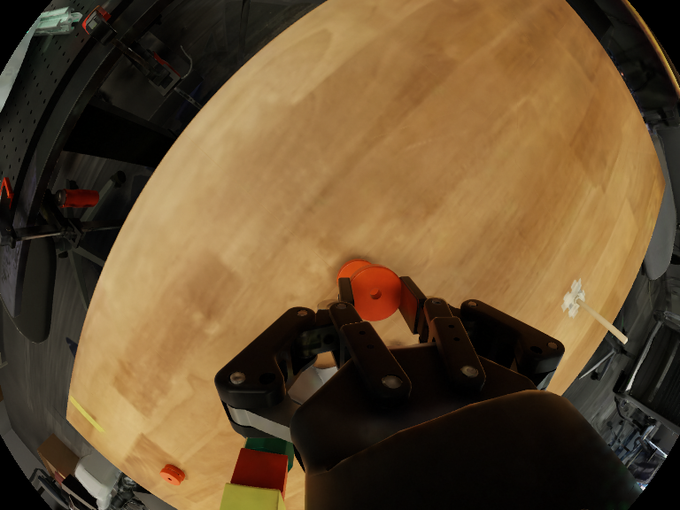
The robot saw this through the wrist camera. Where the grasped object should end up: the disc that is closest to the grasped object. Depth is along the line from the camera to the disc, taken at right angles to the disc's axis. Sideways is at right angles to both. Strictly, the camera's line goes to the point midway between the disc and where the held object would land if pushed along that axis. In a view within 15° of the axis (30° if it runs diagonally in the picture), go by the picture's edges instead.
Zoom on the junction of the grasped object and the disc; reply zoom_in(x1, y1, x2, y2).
zoom_in(320, 210, 440, 330)
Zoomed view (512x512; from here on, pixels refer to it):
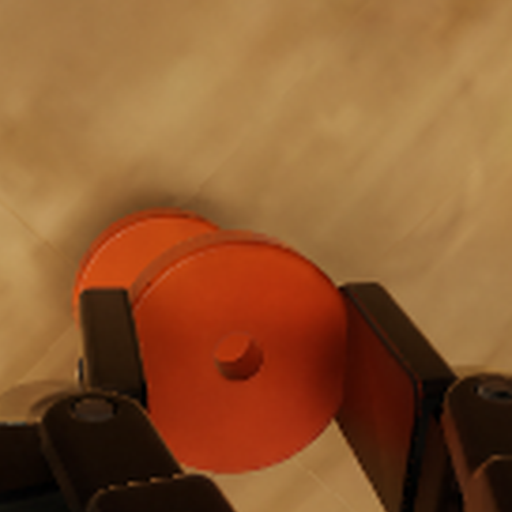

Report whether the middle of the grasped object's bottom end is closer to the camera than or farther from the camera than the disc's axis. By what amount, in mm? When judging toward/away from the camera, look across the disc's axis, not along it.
2.8 mm closer
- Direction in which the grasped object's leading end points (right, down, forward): [-0.05, -0.15, 0.99]
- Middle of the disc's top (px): [168, 308]
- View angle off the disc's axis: 16°
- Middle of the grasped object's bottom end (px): [227, 342]

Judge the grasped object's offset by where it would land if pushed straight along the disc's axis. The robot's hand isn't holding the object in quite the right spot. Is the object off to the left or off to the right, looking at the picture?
It's off to the right.

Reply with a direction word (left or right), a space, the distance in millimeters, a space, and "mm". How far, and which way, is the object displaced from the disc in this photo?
right 6.3 mm

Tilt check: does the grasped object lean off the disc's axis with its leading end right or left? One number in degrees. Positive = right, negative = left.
0

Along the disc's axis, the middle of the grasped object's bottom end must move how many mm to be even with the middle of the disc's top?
Hard to tell at this size: roughly 39 to 62 mm. A closer look would settle it.
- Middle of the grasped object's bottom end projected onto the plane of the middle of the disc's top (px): [190, 280]
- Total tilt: 0°
